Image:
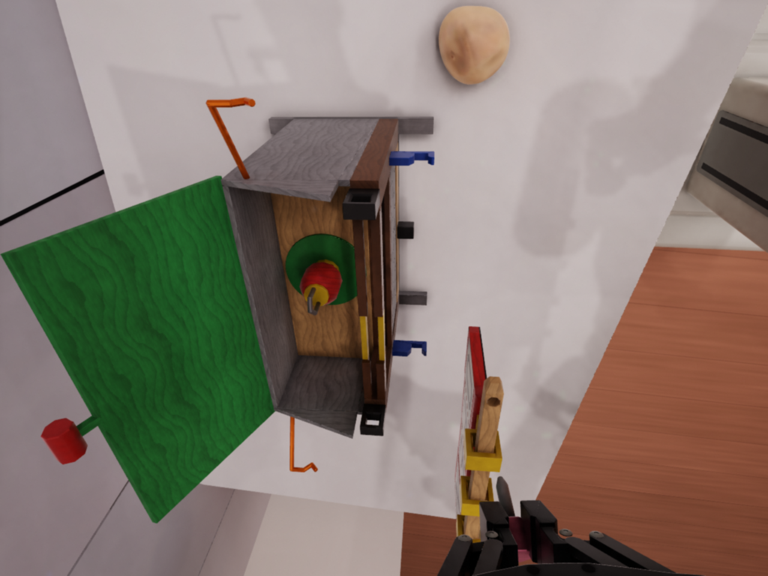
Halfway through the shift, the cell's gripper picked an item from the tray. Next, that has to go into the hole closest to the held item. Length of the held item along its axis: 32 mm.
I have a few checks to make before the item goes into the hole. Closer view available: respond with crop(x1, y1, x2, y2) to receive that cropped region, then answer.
crop(380, 366, 590, 576)
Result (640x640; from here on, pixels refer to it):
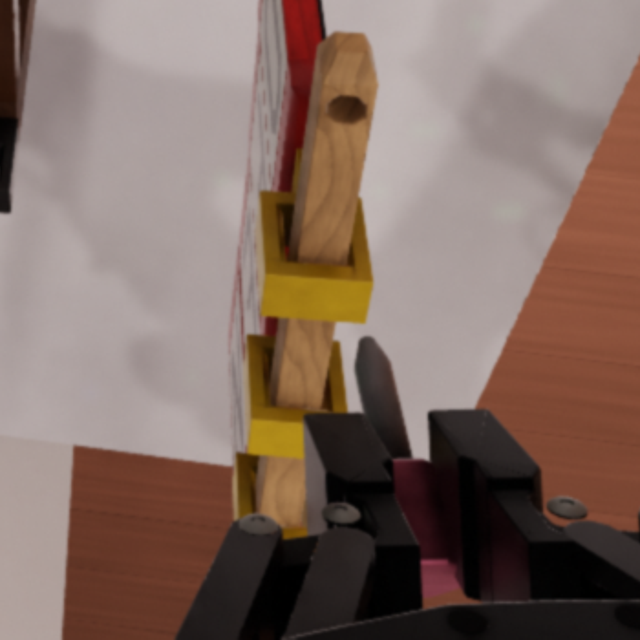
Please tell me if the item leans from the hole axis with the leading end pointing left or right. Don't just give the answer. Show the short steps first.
Leading end at [366, 338]
20 mm back along its center line: [398, 483]
If it were straight, that would be at [384, 473]
The difference has a component of 12.2 px right
At about 7.63 px/mm, that's 12.2 / 7.63 = 1.6 mm
Its rear end leans asin(1.6 / 20) = 5° that way, so its leading end points left
Answer: Left
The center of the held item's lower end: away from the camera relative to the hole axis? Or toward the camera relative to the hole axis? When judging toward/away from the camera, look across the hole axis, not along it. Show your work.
Leading end at [366, 338], hole at [346, 110]
Gap along the axis ≈ 35.3 mm
Pushed straight in, it lands at [340, 149]
Its miss has a component of 38.5 px away from the camera
Scale that way ≈ 4.15 px/mm
Offset = 38.5 / 4.15 = 9.3 mm
Answer: Away
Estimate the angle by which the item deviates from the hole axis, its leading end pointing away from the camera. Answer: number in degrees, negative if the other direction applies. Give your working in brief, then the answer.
Leading end at [366, 338]
20 mm back along its center line: [398, 483]
If it were straight, that would be at [384, 473]
The difference has a component of 13.2 px away from the camera
At about 4.14 px/mm, that's 13.2 / 4.14 = 3.2 mm
Its rear end leans asin(3.2 / 20) = 9° that way, so its leading end points toward the camera
Answer: -9
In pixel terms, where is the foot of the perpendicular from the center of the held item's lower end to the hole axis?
[373, 298]
